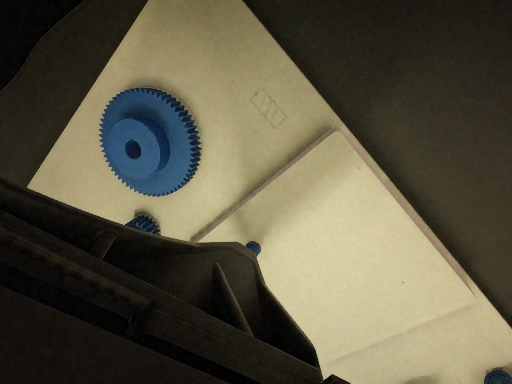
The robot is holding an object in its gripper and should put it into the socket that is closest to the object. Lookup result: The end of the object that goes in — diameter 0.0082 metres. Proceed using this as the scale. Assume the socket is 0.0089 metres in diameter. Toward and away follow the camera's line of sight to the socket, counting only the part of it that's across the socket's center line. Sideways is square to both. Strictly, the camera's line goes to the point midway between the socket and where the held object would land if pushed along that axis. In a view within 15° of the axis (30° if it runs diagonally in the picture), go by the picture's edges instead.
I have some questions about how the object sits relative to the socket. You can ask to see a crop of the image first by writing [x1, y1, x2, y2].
[200, 210, 300, 310]
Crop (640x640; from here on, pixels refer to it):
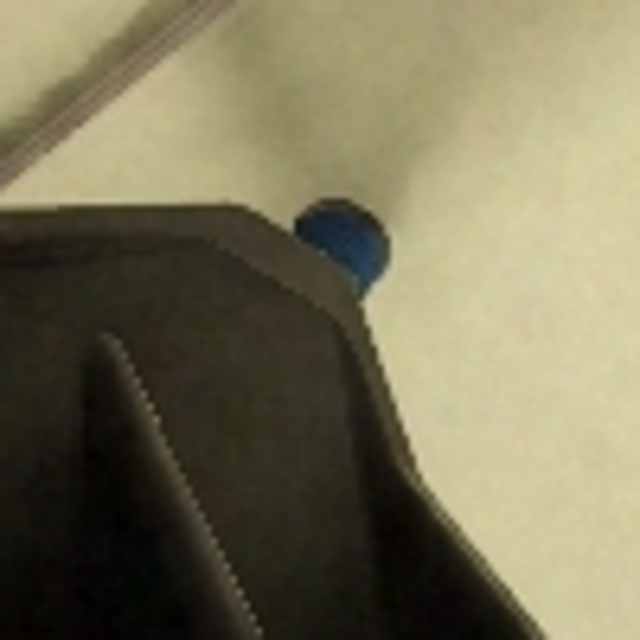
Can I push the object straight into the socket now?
No. Swing the object's tail end 4° farther from the camera, pivoting on its leading end. Then guide it straight in.
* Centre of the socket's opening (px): (340, 245)
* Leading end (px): (336, 251)
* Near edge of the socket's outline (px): (362, 208)
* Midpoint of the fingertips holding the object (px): (219, 307)
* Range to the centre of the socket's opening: 16.9 cm
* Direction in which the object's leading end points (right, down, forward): [0.25, -0.26, 0.93]
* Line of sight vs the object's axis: 30°
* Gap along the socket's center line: 1.7 mm
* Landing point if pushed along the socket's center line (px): (342, 242)
